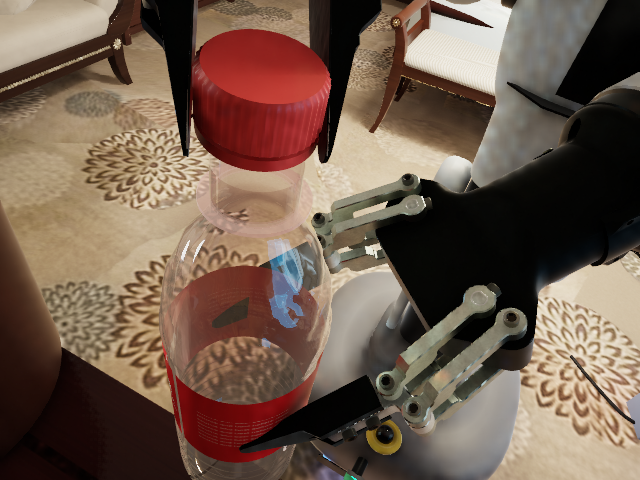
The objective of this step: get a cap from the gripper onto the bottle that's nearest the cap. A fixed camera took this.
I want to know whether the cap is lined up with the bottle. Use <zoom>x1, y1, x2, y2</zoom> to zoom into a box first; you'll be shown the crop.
<zoom>60, 0, 390, 330</zoom>
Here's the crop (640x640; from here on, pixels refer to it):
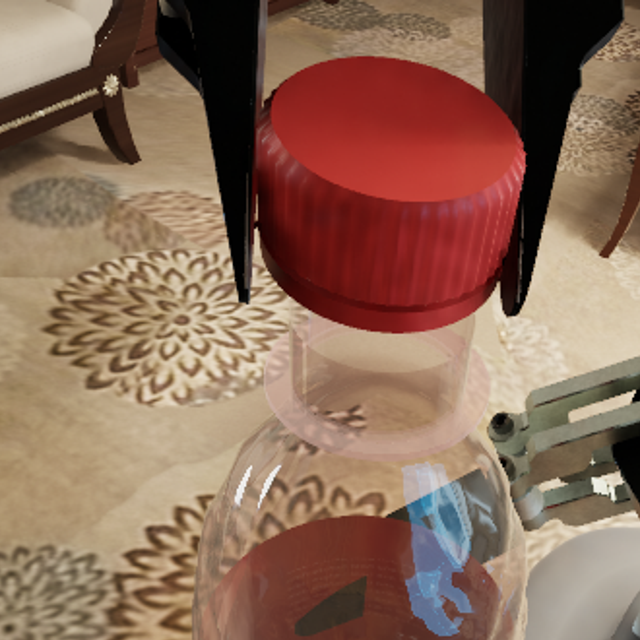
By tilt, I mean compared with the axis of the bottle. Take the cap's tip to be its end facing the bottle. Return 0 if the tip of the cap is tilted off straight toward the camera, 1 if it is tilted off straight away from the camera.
1
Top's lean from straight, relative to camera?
8° toward the camera.
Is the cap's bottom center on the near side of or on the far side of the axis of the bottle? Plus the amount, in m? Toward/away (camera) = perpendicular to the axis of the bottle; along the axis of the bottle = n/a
Near side, 0.0001 m
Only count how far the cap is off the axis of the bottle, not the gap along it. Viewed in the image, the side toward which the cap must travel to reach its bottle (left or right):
Right
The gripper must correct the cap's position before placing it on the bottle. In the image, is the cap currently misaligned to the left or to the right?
To the left
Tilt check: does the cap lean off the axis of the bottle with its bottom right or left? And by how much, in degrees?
Left, 1 degree
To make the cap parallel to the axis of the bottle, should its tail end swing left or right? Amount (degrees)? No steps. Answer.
Left, 1 degree
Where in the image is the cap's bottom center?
[383, 247]
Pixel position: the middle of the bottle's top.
[379, 373]
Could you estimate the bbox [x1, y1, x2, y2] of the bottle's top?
[264, 307, 489, 451]
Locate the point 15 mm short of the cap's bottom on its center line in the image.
[394, 143]
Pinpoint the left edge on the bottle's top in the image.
[263, 362]
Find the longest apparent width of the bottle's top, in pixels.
228 px
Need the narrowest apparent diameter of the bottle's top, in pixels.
144 px
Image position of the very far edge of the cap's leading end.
[390, 174]
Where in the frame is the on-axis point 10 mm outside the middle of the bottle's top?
[384, 316]
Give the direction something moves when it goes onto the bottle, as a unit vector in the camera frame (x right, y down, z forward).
[-0.16, 0.70, 0.70]
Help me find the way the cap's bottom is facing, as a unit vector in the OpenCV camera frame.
[-0.19, 0.59, 0.79]
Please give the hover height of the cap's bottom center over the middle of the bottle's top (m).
0.0209 m
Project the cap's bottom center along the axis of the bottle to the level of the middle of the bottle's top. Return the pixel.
[374, 373]
